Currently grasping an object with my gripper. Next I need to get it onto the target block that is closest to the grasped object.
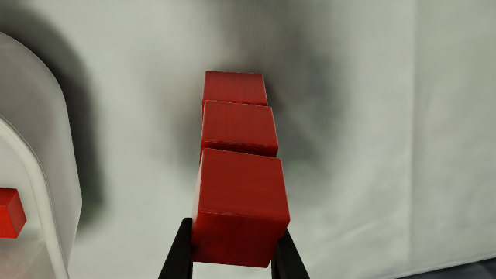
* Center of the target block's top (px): [235, 172]
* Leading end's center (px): [235, 179]
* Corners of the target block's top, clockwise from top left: [201, 138], [279, 146], [265, 200], [195, 195]
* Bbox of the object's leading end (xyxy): [193, 146, 281, 206]
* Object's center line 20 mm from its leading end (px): [235, 217]
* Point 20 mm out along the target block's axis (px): [237, 207]
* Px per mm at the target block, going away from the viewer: 1.8
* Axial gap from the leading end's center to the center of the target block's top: 3 mm
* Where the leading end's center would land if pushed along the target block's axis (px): [235, 174]
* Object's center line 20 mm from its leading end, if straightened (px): [236, 215]
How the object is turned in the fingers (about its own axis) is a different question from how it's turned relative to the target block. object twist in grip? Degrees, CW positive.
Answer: +9.9°
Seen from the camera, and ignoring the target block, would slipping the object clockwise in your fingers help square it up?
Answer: No
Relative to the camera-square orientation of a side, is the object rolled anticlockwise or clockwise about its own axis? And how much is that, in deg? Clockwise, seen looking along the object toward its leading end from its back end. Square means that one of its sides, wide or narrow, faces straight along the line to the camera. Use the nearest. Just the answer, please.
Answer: 12.2 degrees clockwise
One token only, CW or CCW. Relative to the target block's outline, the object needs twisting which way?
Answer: CCW
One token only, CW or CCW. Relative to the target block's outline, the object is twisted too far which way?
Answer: CW
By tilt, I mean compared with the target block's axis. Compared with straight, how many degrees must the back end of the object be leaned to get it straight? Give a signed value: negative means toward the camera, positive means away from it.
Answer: -3.7°
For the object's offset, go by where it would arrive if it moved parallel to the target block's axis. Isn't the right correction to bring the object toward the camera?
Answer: Yes
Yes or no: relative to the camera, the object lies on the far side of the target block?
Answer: Yes
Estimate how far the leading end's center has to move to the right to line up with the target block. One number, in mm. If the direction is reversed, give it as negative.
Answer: 0
